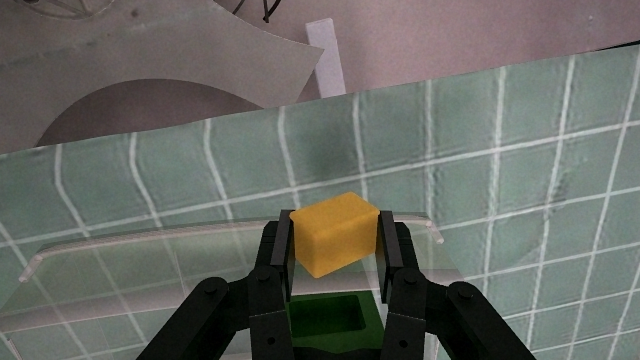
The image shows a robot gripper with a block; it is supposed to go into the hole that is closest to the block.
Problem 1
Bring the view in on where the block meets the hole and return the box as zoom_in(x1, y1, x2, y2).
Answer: zoom_in(220, 180, 400, 360)
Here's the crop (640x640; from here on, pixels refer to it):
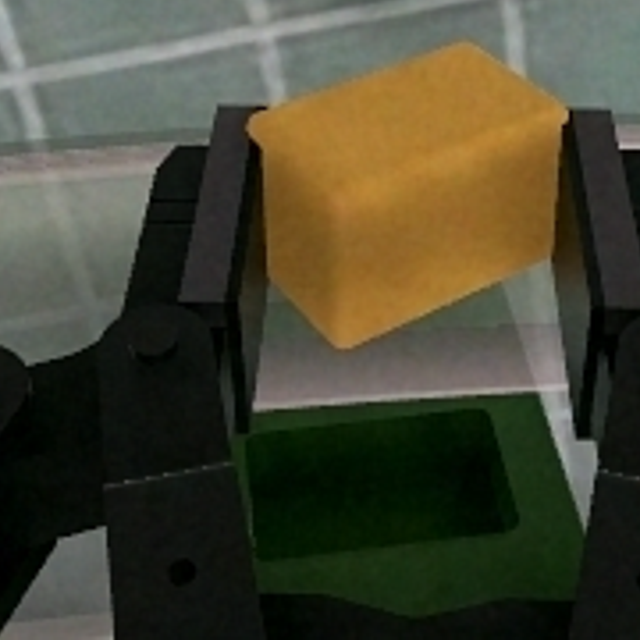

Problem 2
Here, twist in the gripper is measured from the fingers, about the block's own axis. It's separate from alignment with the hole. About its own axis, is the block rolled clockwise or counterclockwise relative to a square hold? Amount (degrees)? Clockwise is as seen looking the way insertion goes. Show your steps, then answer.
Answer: Across its leading end, its midline runs from (292, 309) to (511, 216)
Square in the fingers, that would run from (273, 258) to (541, 262)
So it's rolled about 35° counterclockwise
Answer: counterclockwise, 35°

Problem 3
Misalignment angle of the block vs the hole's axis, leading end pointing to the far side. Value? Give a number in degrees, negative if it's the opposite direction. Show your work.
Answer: If it were straight, the block would be seen about 51° from end-on
It's seen about 52° from end-on
Its back end leans 52 - 51 = 1° to the far side, so its leading end points to the near side
Answer: -1

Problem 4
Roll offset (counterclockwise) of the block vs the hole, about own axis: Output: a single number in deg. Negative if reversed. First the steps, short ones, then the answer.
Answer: Across its leading end, its midline runs from (292, 309) to (511, 216)
Matched to the hole, that would run from (273, 272) to (537, 249)
So it's rolled about 26° counterclockwise
Answer: +26

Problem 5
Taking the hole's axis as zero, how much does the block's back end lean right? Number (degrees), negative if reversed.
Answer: +1

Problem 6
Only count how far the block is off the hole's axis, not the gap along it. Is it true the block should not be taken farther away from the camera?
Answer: Yes

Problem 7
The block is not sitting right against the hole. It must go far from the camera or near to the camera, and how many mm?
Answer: Near to the camera, by 5.0 mm.

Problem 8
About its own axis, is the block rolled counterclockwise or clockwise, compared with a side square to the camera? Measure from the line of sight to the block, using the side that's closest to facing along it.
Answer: counterclockwise

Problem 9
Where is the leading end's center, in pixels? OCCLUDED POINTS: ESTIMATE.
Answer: (407, 260)

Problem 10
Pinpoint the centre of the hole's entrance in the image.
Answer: (377, 480)

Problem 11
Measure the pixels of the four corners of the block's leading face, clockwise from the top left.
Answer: (249, 263), (463, 178), (564, 257), (339, 359)

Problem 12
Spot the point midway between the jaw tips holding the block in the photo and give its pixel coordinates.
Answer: (412, 186)

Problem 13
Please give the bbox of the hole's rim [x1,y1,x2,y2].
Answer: [244, 406, 522, 563]

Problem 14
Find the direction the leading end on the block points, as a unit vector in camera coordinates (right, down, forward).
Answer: [0.01, 0.89, 0.46]

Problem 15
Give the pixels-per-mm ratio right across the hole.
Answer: 7.0

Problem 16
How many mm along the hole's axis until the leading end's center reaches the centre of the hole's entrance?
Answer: 35.3 mm

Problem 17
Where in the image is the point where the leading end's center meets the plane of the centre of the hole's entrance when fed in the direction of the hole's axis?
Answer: (410, 452)

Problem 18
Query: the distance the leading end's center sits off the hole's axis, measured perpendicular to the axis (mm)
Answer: 7.0 mm
